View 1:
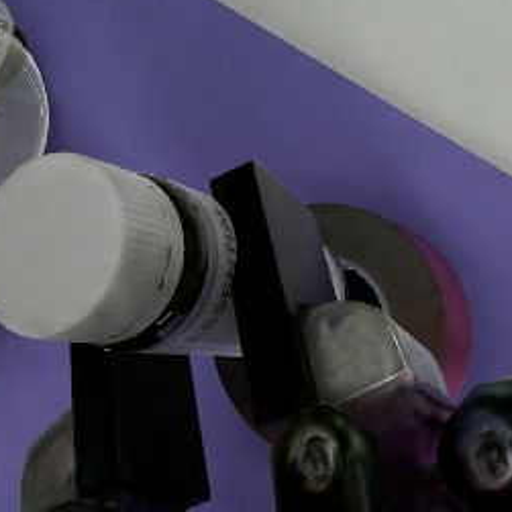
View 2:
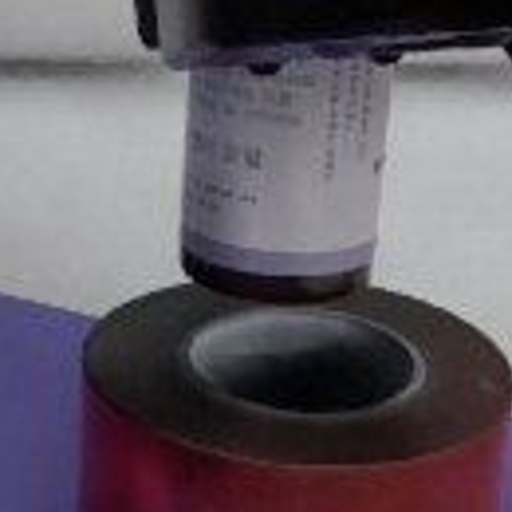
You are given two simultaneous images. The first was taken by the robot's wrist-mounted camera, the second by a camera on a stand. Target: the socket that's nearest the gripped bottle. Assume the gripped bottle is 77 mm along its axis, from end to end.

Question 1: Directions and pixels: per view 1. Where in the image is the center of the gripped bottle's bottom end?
[294, 295]

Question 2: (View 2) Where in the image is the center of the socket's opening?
[304, 359]

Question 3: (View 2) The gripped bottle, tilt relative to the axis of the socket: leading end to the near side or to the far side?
near side

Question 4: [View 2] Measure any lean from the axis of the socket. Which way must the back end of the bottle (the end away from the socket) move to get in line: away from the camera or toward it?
Toward it

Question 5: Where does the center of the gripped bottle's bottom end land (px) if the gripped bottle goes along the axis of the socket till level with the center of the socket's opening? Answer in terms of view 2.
[270, 336]

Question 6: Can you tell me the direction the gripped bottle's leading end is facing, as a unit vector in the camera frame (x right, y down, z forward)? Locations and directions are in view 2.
[-0.09, 0.94, 0.34]

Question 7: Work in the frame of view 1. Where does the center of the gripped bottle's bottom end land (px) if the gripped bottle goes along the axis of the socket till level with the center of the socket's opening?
[309, 296]

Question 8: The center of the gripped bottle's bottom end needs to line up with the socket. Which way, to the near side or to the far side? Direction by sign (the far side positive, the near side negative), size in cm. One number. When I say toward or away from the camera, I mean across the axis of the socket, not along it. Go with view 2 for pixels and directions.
-0.6

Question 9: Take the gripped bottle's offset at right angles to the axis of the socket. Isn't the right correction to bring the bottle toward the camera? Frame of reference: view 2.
Yes

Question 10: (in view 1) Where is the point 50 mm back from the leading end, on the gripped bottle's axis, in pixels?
[164, 267]

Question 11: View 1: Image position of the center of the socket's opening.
[322, 329]

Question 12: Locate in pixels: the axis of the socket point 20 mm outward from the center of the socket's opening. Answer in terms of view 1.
[283, 331]

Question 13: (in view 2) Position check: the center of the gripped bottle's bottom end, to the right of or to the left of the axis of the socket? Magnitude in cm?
left, 0.4 cm

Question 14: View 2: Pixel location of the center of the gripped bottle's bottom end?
[275, 274]

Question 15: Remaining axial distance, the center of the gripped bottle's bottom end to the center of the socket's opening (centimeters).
0.8 cm

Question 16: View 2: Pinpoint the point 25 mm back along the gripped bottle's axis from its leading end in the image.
[290, 70]

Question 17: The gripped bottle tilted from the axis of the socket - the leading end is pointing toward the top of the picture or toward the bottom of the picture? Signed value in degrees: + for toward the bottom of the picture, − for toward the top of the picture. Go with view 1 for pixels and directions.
3

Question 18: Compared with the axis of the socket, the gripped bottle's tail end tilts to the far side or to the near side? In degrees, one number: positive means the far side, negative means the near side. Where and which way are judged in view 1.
-1

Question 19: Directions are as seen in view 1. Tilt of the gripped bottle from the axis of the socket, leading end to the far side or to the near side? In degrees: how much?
far side, 1 deg
